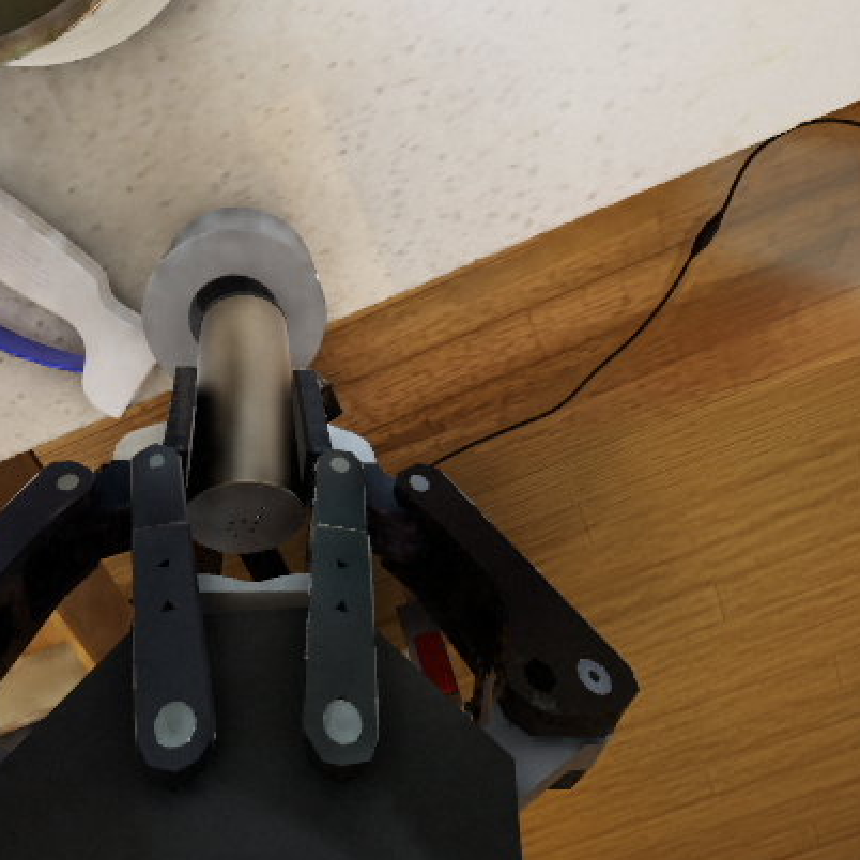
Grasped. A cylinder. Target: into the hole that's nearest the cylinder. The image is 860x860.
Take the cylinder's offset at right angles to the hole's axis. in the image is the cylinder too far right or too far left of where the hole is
too far right

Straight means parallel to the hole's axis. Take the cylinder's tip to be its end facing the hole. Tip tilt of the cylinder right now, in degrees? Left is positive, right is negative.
+3.4°

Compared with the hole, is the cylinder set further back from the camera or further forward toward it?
Further forward

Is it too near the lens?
Yes

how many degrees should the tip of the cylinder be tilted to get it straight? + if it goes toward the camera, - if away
-17.3°

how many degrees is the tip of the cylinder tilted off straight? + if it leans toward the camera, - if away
+17.3°

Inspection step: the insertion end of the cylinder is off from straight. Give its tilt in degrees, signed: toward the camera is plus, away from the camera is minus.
17.3°
